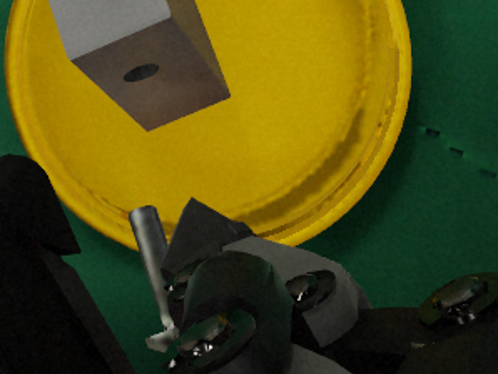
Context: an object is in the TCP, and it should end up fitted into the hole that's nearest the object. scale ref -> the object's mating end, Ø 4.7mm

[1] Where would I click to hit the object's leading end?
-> (140, 208)
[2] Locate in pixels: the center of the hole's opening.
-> (141, 73)
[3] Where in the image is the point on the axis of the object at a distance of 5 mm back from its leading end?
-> (150, 238)
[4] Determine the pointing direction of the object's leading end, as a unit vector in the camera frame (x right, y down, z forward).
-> [-0.31, -0.93, 0.19]
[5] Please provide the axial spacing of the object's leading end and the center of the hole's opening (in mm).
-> 23.1 mm
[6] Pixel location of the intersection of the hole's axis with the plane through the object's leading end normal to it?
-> (185, 197)
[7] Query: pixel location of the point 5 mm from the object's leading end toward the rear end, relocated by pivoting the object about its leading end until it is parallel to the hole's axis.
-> (150, 237)
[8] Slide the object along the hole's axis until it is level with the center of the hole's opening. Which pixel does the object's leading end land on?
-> (97, 82)
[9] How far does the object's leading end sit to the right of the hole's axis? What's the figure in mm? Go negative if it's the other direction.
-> -7.4
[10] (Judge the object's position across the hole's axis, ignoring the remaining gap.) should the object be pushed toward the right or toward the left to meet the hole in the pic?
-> toward the right
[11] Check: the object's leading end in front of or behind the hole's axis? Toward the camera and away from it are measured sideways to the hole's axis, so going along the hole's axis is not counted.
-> In front
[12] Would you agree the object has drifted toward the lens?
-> Yes
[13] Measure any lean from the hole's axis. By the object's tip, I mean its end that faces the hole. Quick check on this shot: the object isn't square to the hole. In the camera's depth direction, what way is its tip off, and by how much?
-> Toward the camera, 7°
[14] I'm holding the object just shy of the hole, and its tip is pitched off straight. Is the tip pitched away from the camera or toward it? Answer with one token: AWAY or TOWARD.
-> TOWARD
